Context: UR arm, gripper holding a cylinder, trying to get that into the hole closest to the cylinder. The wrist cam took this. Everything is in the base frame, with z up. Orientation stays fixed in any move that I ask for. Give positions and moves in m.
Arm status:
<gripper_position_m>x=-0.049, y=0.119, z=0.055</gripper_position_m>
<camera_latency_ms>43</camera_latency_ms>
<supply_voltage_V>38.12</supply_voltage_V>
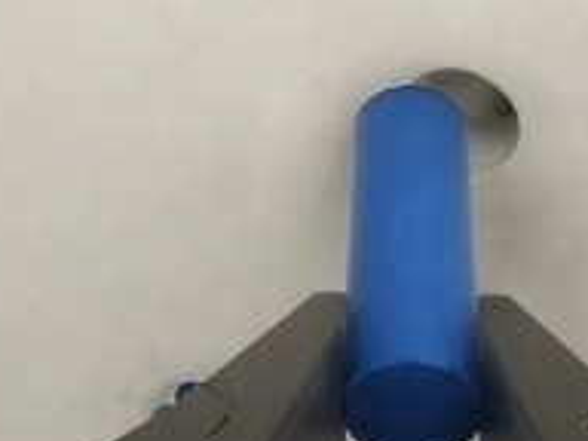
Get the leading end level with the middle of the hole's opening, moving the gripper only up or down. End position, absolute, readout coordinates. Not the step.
x=-0.049, y=0.119, z=0.051
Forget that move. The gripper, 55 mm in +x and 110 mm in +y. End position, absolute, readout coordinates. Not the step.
x=0.006, y=0.229, z=0.055
